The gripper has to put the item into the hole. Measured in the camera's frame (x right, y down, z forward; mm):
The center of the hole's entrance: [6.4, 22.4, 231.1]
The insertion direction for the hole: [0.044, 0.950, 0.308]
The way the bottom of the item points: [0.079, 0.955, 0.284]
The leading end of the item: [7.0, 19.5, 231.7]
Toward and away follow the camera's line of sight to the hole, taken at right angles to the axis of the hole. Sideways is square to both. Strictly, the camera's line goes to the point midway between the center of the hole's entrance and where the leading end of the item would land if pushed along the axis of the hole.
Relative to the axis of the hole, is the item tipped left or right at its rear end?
left
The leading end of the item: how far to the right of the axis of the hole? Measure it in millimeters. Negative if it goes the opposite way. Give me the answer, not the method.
0.6
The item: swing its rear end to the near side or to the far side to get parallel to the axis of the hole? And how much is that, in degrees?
near side, 1.3°
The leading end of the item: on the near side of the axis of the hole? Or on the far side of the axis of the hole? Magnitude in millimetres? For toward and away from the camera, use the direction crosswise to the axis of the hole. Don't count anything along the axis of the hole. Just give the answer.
far side, 1.5 mm
